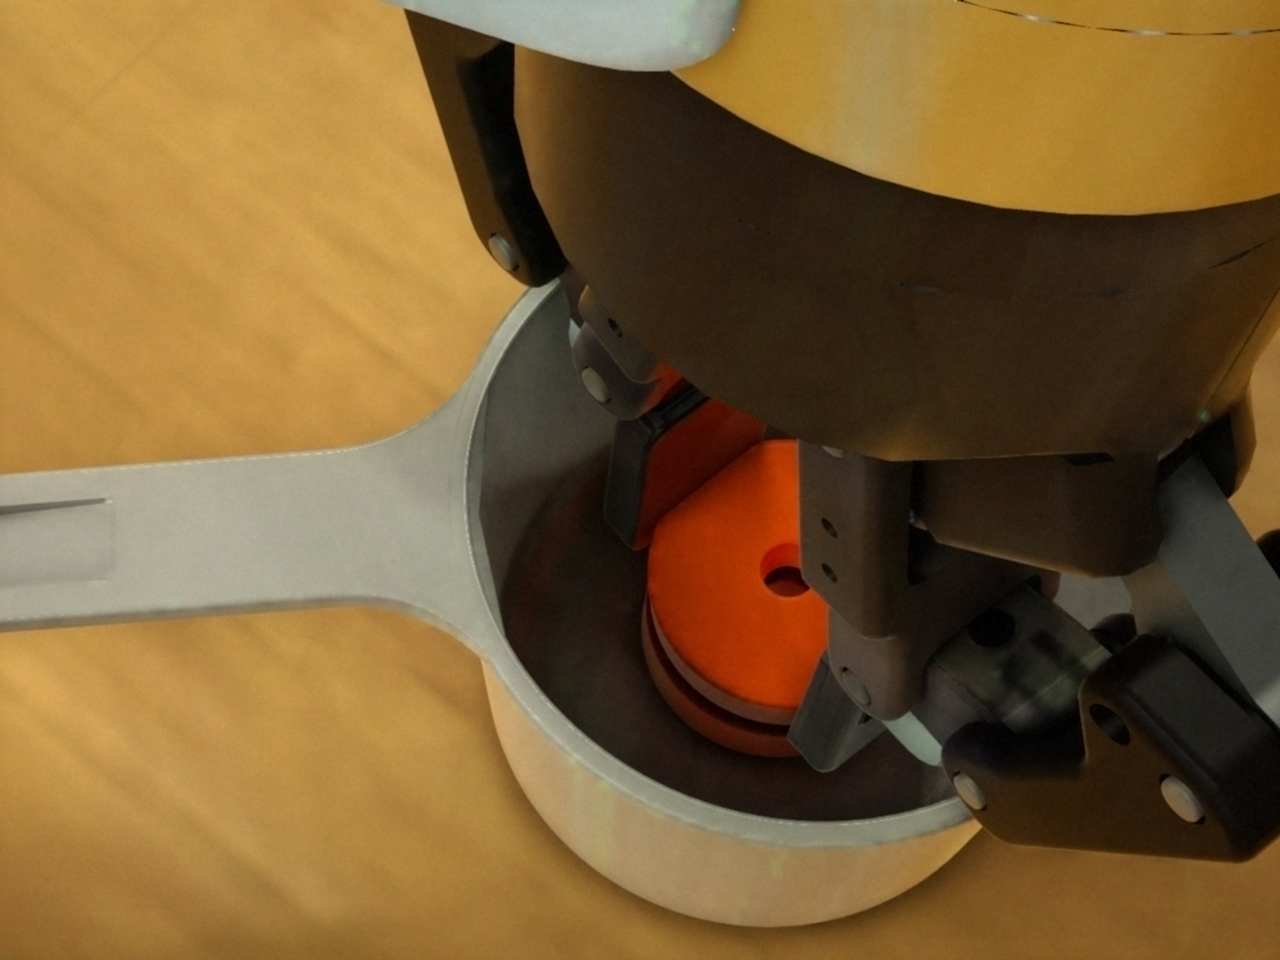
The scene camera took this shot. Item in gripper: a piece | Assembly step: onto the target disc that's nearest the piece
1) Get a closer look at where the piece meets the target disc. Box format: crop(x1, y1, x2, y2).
crop(520, 400, 1020, 900)
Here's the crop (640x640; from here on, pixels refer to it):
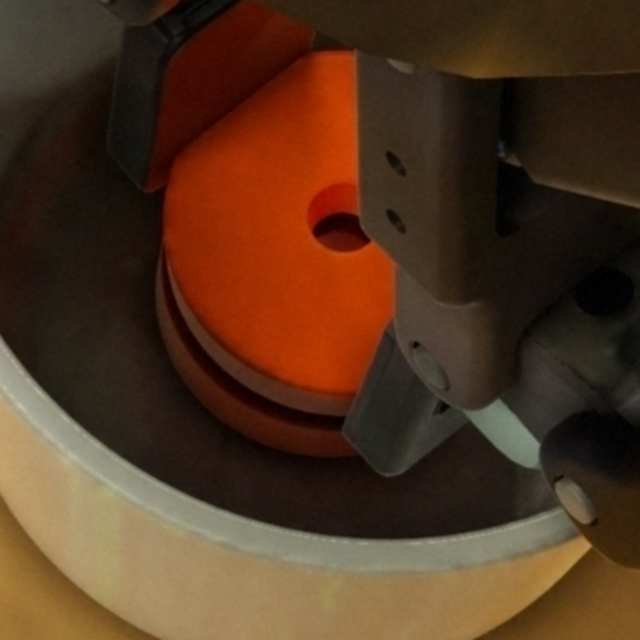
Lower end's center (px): [343, 246]
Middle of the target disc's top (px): [335, 264]
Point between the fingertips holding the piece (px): [322, 257]
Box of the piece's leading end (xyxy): [166, 80, 520, 418]
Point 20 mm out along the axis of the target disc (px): [356, 190]
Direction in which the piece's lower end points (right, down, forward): [0.03, 0.33, 0.94]
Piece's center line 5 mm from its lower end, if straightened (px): [348, 228]
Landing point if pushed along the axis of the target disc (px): [337, 266]
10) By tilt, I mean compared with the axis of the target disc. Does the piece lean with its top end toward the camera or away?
toward
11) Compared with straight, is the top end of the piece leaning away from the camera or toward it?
Toward
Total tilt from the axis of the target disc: 7°
